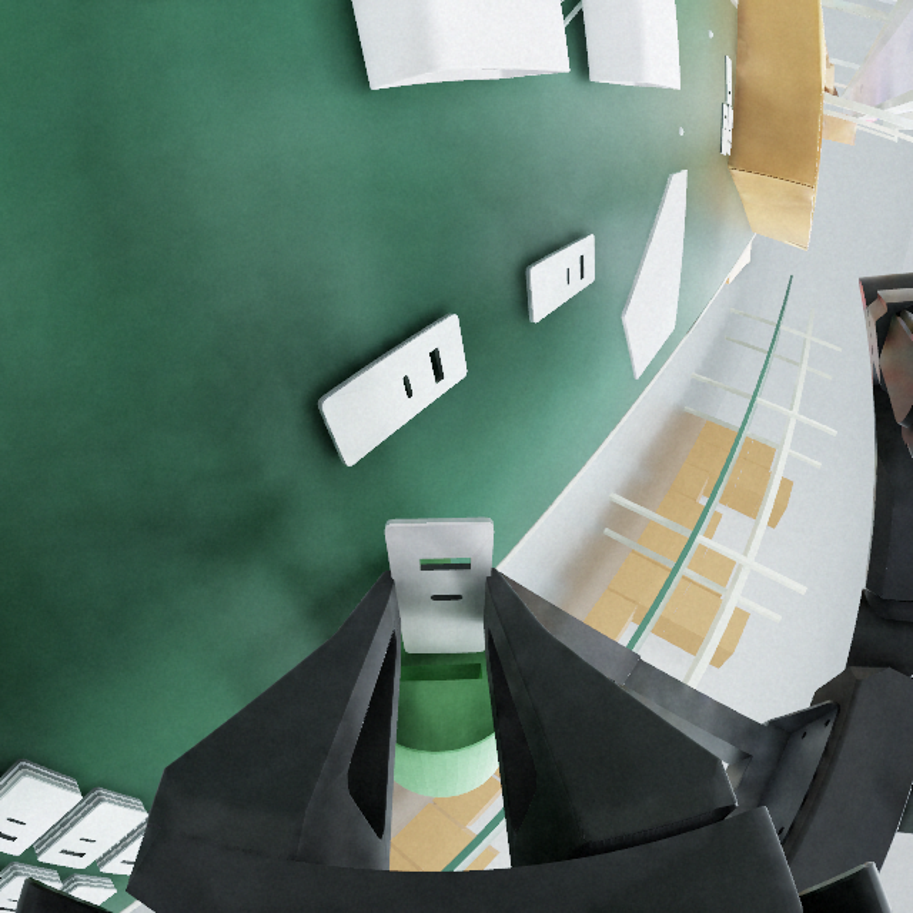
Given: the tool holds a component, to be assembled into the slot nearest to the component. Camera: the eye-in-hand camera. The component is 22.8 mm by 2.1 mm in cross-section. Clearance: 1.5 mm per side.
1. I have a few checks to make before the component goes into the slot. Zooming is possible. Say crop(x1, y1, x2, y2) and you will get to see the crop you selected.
crop(330, 500, 550, 720)
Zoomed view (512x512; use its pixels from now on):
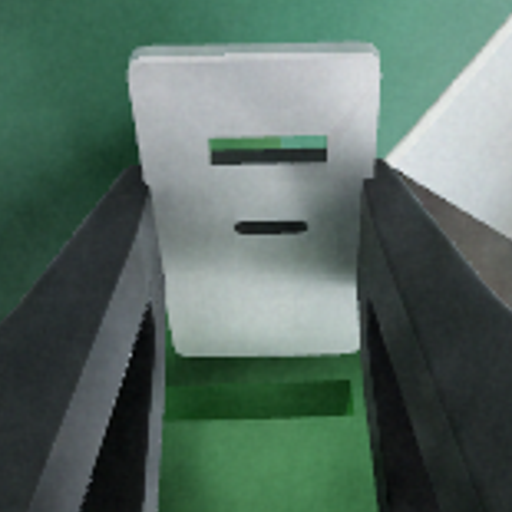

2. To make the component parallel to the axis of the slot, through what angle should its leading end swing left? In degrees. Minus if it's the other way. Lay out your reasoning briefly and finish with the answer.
Leading end at (268, 349)
50 mm back along its center line: (253, 58)
If it were straight, that would be at (262, 54)
The difference has a component of 8.8 px left
At about 11.17 px/mm, that's 8.8 / 11.17 = 0.8 mm
Its back end leans asin(0.8 / 50) = 1° that way, so its leading end points right
Answer: +1

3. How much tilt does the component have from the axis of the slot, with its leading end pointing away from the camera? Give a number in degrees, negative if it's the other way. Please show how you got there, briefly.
If it were straight, the component would be seen about 32° from end-on
It's seen about 31° from end-on
Its back end leans 32 - 31 = 1° toward the camera, so its leading end points away from the camera
Answer: +1

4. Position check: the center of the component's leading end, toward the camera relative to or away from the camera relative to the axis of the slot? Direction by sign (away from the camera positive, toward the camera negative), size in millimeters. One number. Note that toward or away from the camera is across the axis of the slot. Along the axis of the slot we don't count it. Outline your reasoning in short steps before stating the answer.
Leading end at (268, 349), slot at (247, 401)
Gap along the axis ≈ 2.7 mm
Pushed straight in, it lands at (268, 360)
Its miss has a component of 40.9 px away from the camera
Scale that way ≈ 6.78 px/mm
Offset = 40.9 / 6.78 = 6.0 mm
Answer: +6.0

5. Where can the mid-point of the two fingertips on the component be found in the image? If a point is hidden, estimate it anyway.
(258, 204)

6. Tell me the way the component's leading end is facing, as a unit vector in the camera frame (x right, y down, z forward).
[0.01, 0.82, 0.57]

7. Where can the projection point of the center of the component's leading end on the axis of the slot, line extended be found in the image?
(246, 391)

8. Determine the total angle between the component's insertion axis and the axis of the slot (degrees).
1°
